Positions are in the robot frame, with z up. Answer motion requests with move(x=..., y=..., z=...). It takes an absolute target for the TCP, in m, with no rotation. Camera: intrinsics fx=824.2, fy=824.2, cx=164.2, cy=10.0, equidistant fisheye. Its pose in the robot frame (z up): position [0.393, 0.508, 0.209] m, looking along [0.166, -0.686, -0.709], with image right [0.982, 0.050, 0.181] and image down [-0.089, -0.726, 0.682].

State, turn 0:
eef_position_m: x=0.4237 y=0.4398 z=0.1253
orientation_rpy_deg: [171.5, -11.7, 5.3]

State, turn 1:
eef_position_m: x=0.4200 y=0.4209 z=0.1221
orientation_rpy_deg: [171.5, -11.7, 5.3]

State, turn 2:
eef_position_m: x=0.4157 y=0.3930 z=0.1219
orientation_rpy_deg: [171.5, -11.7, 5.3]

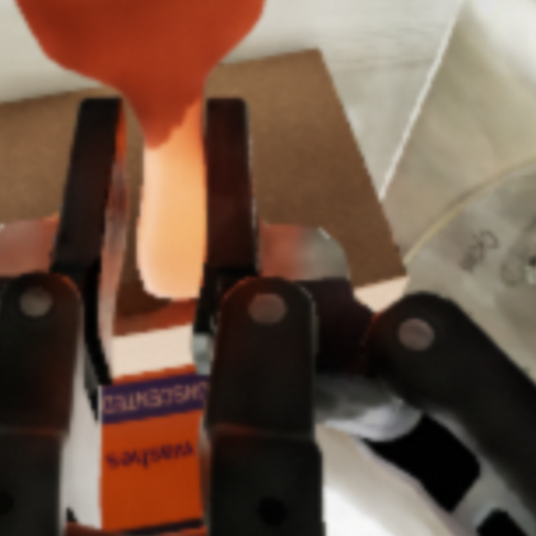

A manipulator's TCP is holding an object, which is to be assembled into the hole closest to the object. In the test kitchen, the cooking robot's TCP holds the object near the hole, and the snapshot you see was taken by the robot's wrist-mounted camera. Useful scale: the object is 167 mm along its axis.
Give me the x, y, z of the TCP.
x=0.4157 y=0.3930 z=0.1219

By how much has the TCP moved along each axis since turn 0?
x=-0.0080 y=-0.0468 z=-0.0034

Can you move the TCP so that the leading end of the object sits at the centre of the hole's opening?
move(x=0.3998, y=0.3884, z=0.1209)
